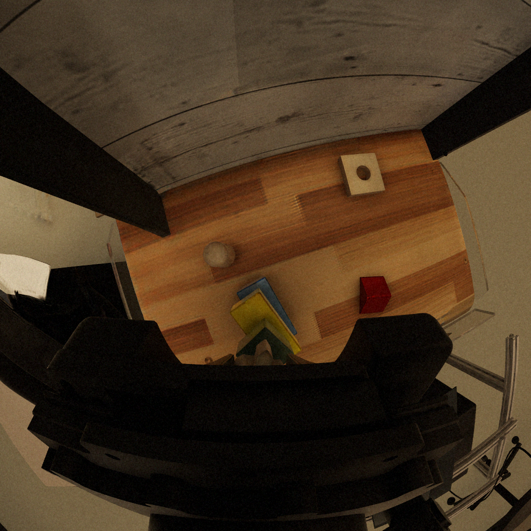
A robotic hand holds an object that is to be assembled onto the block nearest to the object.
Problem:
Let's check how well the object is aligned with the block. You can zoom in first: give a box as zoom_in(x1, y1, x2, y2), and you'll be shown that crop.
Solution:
zoom_in(230, 280, 370, 420)
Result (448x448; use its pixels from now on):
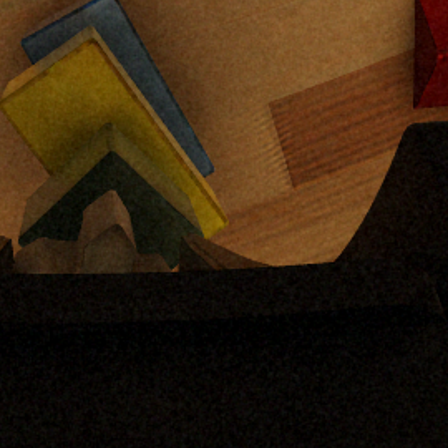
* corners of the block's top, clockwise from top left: [14, 243], [112, 150], [208, 238], [111, 327]
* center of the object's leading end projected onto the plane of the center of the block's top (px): [95, 253]
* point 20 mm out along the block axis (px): [116, 279]
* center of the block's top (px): [112, 242]
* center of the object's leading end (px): [96, 266]
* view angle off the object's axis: 19.1°
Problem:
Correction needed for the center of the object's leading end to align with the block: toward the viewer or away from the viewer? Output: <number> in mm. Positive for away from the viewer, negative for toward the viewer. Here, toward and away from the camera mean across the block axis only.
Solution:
-2.3
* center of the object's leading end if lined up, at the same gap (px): [113, 254]
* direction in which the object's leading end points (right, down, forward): [-0.03, 0.04, 1.00]
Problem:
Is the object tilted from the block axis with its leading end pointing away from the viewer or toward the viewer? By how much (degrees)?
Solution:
3.4° away
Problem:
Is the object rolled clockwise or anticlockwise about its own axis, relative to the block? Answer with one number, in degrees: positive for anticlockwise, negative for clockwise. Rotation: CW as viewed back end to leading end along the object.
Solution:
-10.4
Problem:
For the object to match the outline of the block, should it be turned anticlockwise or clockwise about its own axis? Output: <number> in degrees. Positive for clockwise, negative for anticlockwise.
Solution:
-10.4
